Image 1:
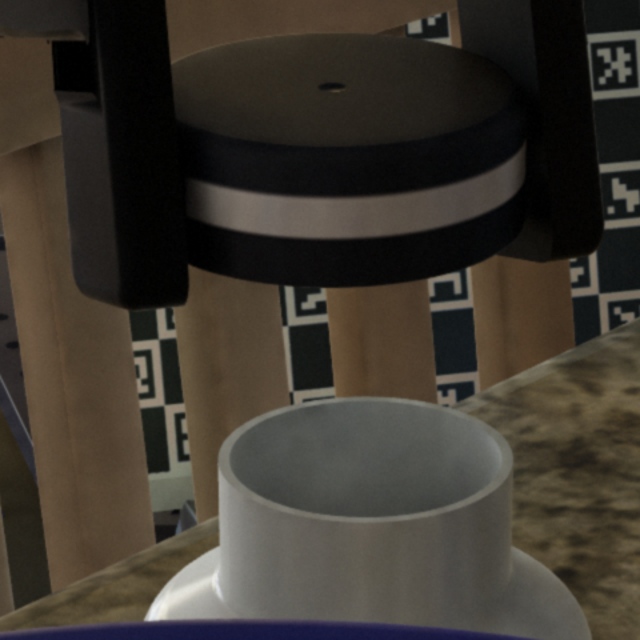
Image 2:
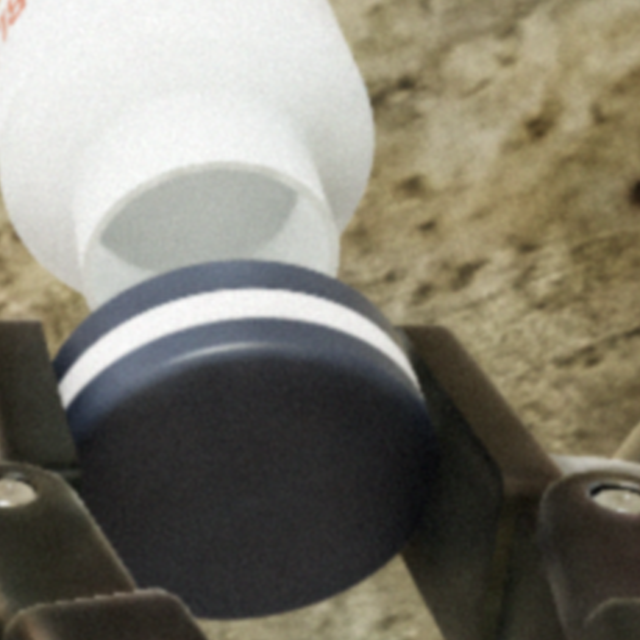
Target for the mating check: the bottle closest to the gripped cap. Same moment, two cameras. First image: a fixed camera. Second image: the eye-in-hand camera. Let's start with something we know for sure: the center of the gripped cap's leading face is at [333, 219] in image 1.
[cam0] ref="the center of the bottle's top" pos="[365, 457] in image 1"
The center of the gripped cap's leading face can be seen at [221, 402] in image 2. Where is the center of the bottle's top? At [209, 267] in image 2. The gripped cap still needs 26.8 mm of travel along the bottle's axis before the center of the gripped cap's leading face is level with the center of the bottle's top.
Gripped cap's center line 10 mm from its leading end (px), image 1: [333, 128]
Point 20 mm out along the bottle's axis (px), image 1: [365, 284]
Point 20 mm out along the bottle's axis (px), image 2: [235, 375]
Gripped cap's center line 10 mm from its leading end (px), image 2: [236, 467]
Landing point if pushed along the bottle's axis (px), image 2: [188, 254]
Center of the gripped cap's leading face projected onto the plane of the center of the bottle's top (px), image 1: [334, 453]
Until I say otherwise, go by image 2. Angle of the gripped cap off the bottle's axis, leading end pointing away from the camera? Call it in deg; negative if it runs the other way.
1
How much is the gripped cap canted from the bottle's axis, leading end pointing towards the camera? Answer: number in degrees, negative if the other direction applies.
-1
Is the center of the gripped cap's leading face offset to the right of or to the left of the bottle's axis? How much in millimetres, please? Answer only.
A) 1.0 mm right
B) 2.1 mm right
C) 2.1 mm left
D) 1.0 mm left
C
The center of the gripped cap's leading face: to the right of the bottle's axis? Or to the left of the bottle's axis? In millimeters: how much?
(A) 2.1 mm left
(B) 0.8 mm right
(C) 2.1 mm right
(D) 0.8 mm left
A
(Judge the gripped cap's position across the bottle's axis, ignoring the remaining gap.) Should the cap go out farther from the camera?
Yes
